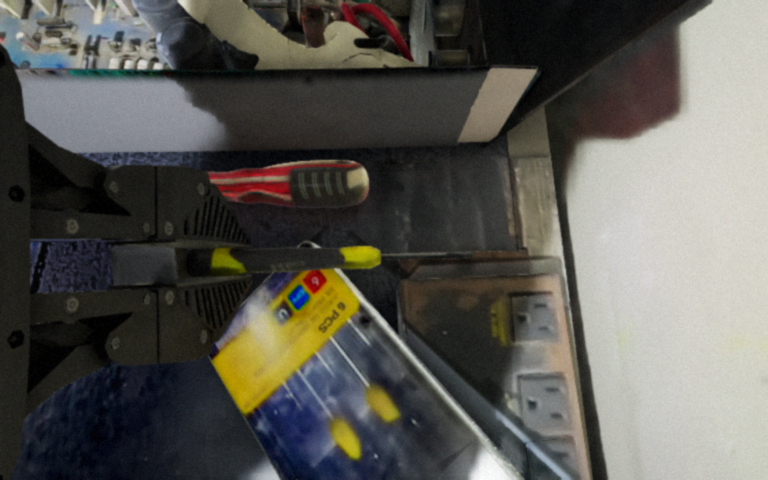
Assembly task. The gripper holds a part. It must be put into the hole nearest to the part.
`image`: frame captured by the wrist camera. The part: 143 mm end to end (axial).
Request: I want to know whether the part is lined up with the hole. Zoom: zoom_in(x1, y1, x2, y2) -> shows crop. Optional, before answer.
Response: zoom_in(150, 190, 300, 340)
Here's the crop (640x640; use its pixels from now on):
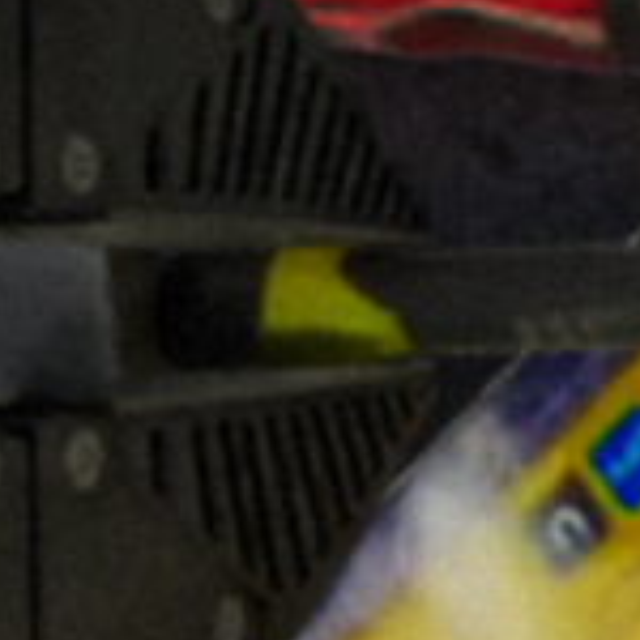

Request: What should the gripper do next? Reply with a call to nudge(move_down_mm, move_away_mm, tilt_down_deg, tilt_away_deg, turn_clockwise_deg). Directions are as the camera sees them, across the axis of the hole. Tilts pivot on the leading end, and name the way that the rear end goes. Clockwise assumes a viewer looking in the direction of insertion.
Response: nudge(-0.2, 2.7, -1, 0, 0)

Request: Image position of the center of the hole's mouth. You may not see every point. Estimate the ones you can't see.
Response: (182, 309)

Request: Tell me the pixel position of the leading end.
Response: (178, 311)

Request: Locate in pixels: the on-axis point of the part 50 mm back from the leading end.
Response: (606, 299)

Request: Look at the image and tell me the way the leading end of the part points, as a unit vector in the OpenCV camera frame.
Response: [-1.00, 0.03, -0.05]

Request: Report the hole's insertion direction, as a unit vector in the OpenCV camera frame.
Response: [-1.00, 0.04, -0.05]

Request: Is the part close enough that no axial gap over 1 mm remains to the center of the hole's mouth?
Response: Yes

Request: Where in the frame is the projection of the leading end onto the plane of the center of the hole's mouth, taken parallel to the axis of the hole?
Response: (173, 311)

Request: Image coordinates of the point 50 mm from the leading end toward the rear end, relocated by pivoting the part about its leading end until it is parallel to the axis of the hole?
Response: (606, 294)

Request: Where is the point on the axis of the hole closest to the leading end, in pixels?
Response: (188, 309)
